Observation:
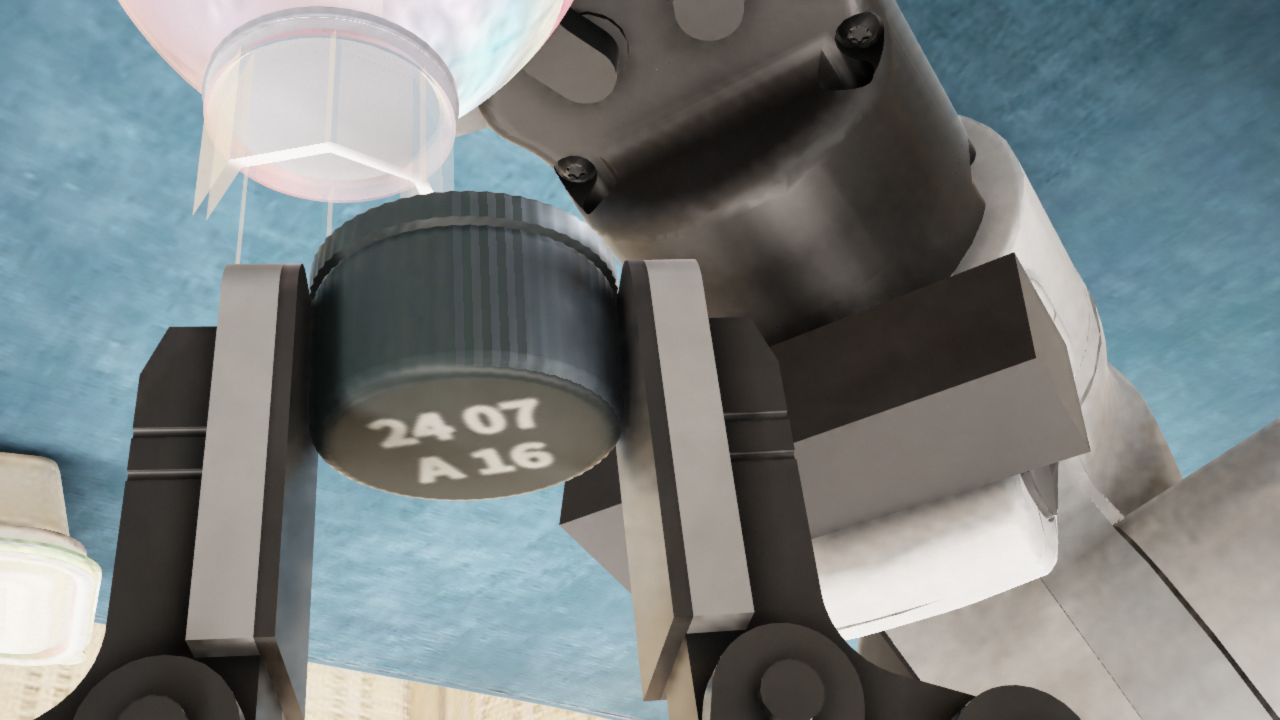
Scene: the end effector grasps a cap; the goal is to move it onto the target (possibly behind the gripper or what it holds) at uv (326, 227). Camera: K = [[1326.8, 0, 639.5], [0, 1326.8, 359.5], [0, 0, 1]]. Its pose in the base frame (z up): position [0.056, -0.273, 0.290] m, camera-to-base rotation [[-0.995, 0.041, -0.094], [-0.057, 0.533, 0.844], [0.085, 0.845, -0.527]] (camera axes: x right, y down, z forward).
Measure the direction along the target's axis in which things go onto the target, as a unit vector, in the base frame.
[0.00, 0.00, -1.00]

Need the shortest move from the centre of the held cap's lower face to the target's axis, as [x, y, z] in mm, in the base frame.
[13.8, -3.1, 0.0]

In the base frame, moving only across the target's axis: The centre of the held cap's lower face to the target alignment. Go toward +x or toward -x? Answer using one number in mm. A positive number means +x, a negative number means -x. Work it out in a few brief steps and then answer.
Move to the right ≈ -14.1 mm, along [-0.99, 0.10, 0.00]
Move away from the viewer ≈ -1.6 mm, along [0.10, 0.99, 0.00]
x: -14.1 × -0.99 + -1.6 × 0.1 = 13.8 mm
Answer: 13.8

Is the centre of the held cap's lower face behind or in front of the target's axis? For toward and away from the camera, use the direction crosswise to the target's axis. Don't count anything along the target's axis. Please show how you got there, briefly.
Leading end at (465, 280), target at (326, 227)
Gap along the axis ≈ 5.0 mm
Pushed straight on, it lands at (464, 241)
Its miss has a component of 9.7 px away from the viewer
Scale that way ≈ 5.93 px/mm
Offset = 9.7 / 5.93 = 1.6 mm
Answer: Behind

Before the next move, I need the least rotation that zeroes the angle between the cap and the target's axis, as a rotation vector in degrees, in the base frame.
[3, 0, 0]

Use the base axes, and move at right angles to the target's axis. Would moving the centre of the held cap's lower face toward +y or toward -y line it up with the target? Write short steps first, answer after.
Move to the right ≈ -14.1 mm, along [-0.99, 0.10, 0.00]
Move away from the viewer ≈ -1.6 mm, along [0.10, 0.99, 0.00]
y: -14.1 × 0.1 + -1.6 × 0.99 = -3.0 mm
Answer: -y

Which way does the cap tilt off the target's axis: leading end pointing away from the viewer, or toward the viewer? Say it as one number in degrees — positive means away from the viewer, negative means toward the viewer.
-3

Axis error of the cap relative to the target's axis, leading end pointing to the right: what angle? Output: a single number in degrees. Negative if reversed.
-1

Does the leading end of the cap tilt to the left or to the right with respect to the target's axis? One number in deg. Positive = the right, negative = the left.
-1
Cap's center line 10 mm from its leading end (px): (467, 365)
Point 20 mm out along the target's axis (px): (317, 396)
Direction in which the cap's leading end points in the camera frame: [-0.09, -0.87, 0.48]
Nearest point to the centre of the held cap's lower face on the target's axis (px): (324, 266)
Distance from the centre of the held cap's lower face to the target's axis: 14.1 mm
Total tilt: 3°
